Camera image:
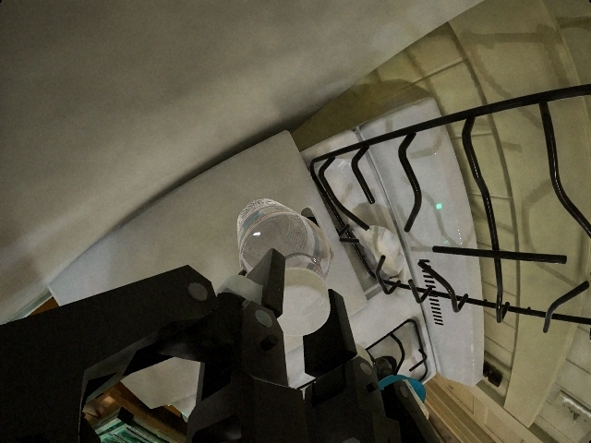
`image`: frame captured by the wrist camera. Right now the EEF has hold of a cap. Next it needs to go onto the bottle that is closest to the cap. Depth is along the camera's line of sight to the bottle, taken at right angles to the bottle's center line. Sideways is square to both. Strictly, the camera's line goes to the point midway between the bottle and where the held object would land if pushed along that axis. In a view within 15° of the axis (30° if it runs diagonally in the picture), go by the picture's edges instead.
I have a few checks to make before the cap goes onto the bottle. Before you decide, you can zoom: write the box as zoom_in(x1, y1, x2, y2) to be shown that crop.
zoom_in(210, 190, 360, 340)
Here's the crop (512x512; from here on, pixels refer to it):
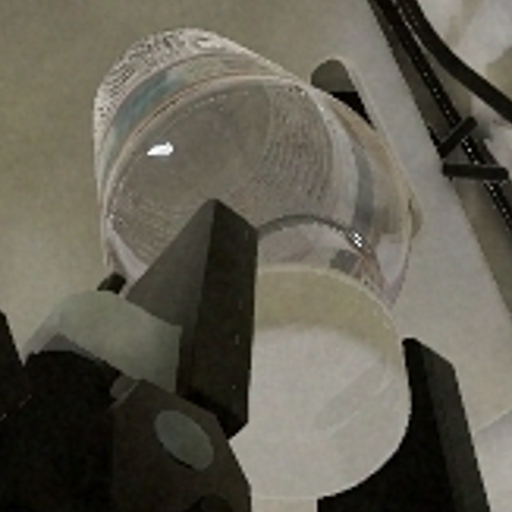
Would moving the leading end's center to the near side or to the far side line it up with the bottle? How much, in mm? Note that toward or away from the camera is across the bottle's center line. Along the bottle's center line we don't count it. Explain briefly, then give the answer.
Leading end at (289, 359), bottle at (300, 300)
Gap along the axis ≈ 30.8 mm
Pushed straight on, it lands at (245, 277)
Its miss has a component of 47.2 px to the near side
Scale that way ≈ 5.66 px/mm
Offset = 47.2 / 5.66 = 8.3 mm
Final answer: Far side, 8.3 mm
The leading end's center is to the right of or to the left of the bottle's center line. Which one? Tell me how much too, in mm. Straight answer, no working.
Left, 5.7 mm
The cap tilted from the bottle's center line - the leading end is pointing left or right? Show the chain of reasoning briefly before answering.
Leading end at (289, 359)
10 mm back along its center line: (290, 408)
If it were straight, that would be at (309, 395)
The difference has a component of 22.6 px left
At about 8.56 px/mm, that's 22.6 / 8.56 = 2.6 mm
Its tail end leans asin(2.6 / 10) = 15° that way, so its leading end points right
Final answer: Right
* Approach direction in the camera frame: [-0.23, -0.15, 0.96]
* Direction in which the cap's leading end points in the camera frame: [-0.01, -0.32, 0.95]
